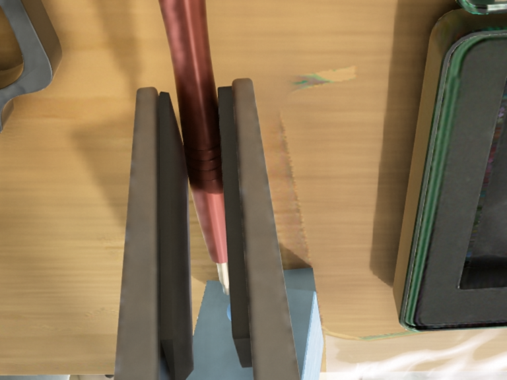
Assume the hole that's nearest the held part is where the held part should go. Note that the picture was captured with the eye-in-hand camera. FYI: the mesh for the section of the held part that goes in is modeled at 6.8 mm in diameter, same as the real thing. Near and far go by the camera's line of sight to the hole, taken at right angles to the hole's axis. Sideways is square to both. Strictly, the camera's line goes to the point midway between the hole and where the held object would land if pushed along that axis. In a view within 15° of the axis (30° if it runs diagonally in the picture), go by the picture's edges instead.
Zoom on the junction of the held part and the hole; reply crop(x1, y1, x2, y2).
crop(140, 220, 280, 360)
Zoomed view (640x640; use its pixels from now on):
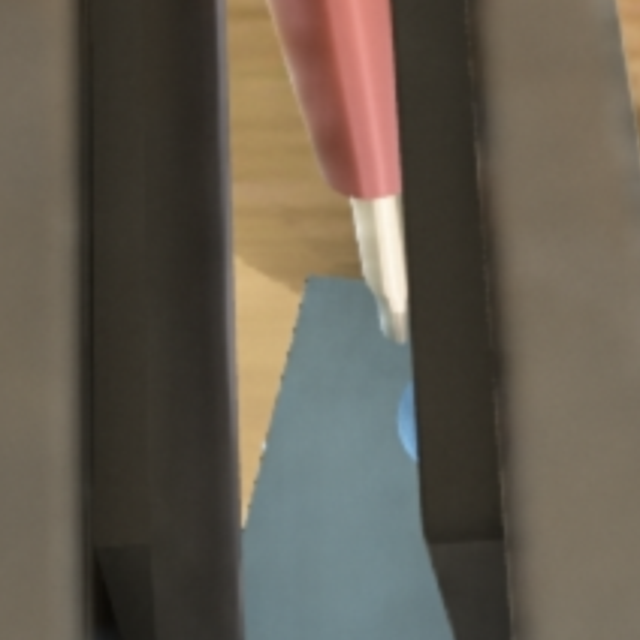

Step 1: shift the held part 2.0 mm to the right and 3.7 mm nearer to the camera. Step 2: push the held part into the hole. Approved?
No. Swing the held part's tail end 9 degrees to the left and 7 degrees nearer to the camera, pivoting on its leading end. Then make that move, and push it straight in.
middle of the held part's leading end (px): (402, 346)
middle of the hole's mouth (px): (464, 413)
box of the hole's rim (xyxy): [398, 350, 531, 477]
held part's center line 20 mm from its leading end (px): (372, 151)
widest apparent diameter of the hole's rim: 137 px
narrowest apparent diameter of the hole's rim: 123 px
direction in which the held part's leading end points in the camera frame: [0.06, 0.71, 0.70]
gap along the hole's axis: 5.2 mm
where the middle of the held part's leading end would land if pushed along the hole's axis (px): (417, 379)
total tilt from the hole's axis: 11 degrees
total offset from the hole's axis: 4.2 mm
